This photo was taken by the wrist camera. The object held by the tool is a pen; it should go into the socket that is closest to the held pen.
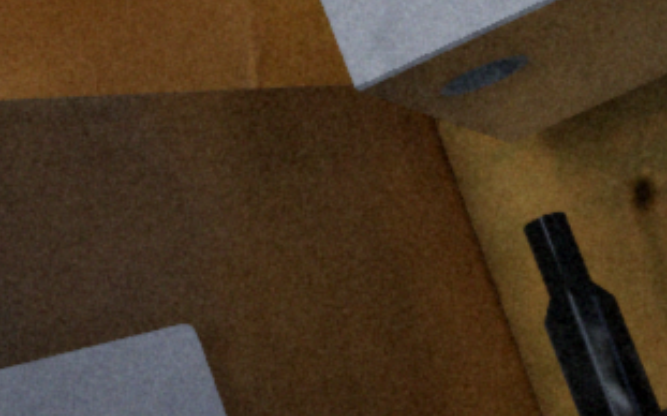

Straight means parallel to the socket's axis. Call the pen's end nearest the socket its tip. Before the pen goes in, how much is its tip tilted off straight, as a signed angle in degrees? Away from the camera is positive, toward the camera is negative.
+9.6°
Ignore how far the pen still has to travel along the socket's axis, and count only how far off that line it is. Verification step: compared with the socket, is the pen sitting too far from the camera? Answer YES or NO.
NO
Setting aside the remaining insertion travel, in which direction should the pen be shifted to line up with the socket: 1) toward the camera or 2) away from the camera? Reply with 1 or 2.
2
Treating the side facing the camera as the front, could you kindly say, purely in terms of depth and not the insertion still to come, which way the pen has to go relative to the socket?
Toward the back
